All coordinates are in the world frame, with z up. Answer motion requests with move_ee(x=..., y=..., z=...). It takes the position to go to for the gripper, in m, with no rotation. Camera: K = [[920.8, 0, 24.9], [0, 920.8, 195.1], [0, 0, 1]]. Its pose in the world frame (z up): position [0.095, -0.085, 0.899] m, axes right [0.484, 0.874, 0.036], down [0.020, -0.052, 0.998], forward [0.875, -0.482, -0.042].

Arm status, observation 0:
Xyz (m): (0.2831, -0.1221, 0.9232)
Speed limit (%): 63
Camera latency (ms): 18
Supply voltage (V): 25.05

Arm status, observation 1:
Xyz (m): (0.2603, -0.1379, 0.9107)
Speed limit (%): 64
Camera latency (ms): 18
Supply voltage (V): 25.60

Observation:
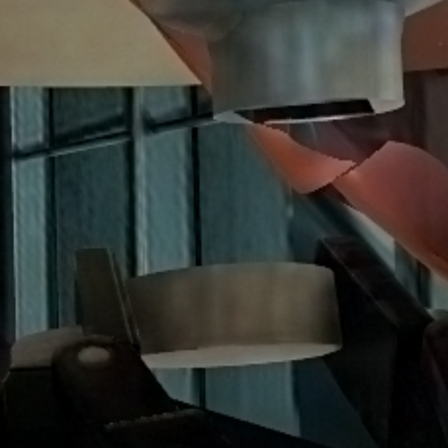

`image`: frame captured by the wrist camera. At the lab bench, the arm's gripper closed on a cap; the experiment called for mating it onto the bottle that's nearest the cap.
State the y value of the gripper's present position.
-0.1379
